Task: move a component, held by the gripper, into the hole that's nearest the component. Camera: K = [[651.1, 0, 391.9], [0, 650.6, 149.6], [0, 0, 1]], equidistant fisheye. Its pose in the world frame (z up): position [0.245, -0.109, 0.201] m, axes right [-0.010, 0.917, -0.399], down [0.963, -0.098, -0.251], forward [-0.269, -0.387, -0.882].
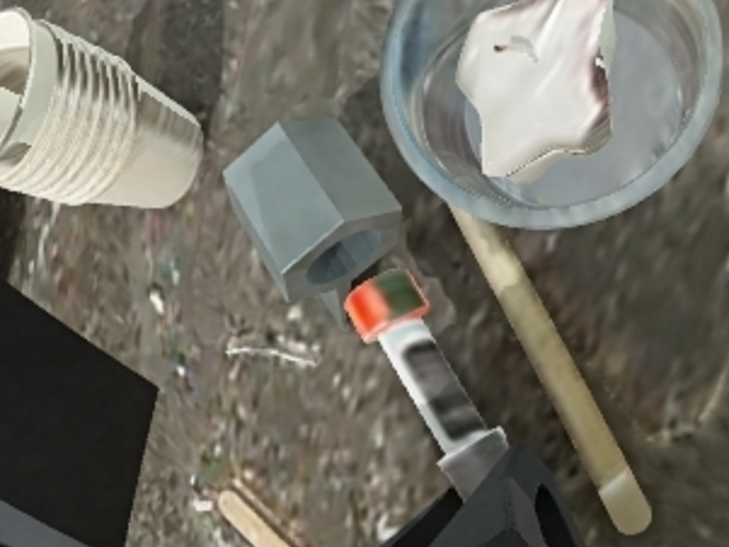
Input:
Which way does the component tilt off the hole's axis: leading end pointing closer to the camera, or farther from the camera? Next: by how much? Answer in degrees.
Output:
Closer, 5°
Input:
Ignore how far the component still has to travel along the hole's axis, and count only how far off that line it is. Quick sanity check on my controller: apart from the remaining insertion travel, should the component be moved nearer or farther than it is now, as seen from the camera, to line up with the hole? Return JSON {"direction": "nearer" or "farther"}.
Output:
{"direction": "nearer"}
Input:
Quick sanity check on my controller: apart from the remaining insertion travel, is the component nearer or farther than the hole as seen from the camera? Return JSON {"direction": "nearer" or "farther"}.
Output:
{"direction": "farther"}
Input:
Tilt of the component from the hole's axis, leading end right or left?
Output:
Right
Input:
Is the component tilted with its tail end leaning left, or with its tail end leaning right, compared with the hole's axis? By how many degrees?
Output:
Left, 4°
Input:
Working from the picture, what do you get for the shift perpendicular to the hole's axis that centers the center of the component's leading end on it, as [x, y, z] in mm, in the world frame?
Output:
[-0.8, 1.0, 12.2]
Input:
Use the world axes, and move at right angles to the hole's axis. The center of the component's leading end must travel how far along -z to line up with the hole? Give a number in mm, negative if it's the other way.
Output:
-12.2
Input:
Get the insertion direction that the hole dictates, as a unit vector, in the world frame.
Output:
[-0.80, -0.60, 0.00]
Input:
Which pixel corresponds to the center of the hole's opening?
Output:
(344, 257)
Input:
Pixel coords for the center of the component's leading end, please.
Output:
(374, 284)
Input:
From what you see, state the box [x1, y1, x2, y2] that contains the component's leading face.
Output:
[342, 265, 406, 303]
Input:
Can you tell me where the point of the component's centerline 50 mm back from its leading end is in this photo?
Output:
(468, 444)
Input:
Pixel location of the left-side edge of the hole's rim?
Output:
(307, 282)
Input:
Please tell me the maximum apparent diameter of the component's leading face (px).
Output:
73 px
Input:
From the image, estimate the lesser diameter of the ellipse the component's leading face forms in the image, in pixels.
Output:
17 px
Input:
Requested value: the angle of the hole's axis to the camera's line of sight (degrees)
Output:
69°
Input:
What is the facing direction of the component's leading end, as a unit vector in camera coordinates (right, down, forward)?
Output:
[-0.49, -0.78, 0.39]
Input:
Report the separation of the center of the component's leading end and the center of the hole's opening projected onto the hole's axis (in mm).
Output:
6.9 mm
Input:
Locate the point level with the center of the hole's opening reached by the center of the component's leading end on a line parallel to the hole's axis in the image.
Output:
(361, 265)
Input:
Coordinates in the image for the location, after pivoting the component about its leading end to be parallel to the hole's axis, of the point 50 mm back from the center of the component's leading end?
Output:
(481, 436)
